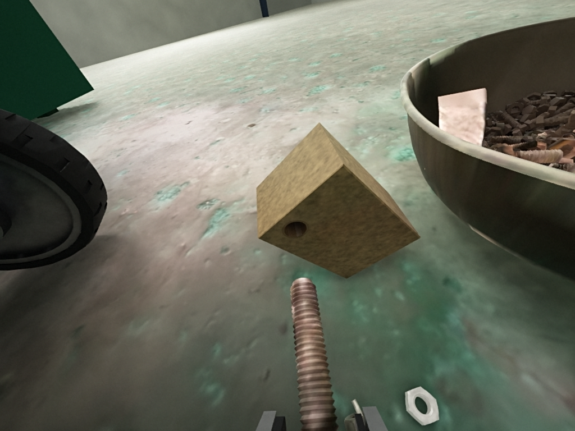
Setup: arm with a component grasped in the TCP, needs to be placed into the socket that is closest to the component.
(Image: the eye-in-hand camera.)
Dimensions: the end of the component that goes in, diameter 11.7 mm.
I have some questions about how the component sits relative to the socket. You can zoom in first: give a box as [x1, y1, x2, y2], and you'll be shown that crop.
[130, 150, 380, 400]
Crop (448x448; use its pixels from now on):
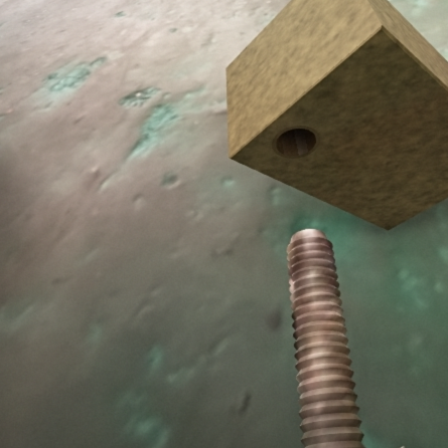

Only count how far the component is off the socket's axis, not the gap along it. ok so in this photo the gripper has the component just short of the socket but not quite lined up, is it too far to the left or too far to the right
too far to the left

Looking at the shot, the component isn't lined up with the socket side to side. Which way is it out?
Left

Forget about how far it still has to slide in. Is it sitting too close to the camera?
No

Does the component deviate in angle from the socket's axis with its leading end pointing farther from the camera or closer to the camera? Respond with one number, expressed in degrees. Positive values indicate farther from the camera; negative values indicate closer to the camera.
1

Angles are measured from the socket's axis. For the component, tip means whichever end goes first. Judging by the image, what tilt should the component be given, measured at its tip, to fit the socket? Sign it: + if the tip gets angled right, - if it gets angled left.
-3°

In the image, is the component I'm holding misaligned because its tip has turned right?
Yes
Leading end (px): (308, 238)
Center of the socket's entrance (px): (296, 142)
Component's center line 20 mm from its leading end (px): (318, 321)
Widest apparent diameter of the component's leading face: 38 px
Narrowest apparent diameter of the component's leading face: 19 px
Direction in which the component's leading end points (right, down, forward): [-0.06, -0.70, 0.71]
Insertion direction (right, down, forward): [-0.12, -0.70, 0.71]
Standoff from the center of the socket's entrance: 29.5 mm
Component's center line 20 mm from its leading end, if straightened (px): (323, 321)
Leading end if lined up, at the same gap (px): (313, 230)
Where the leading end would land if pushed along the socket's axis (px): (292, 151)
